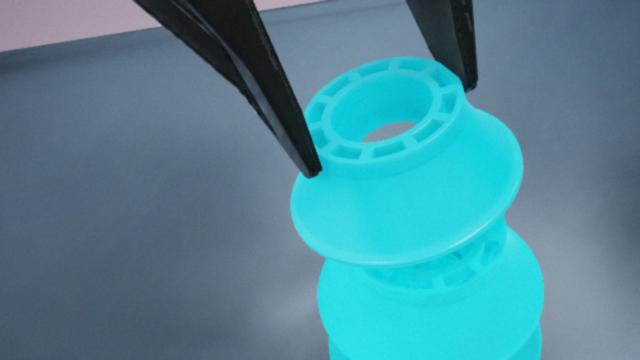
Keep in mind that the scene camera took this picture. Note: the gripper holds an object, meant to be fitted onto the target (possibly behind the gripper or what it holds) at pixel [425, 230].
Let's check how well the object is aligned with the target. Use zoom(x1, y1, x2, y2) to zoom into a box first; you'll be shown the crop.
zoom(170, 40, 490, 360)
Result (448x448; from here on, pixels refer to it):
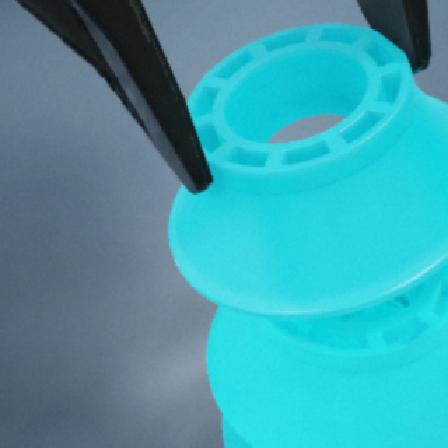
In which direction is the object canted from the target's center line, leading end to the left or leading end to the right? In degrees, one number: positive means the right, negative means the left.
10.3
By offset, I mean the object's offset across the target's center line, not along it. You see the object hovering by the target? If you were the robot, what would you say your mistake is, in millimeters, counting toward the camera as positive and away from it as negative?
-11.3 mm
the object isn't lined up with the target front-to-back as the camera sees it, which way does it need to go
forward, toward the camera
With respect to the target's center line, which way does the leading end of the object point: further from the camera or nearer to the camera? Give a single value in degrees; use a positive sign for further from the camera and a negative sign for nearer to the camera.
-5.8
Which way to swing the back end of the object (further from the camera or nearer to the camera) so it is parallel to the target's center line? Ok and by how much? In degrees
Nearer, 5.8°
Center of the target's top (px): x=357, y=266
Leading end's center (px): x=328, y=197
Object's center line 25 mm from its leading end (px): x=295, y=96
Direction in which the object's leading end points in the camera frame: [0.29, 0.73, 0.62]
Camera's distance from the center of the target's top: 27.8 cm
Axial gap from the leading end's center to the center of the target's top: 7.2 mm
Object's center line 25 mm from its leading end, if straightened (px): x=320, y=101
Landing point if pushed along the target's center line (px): x=330, y=223
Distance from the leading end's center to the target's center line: 12.2 mm
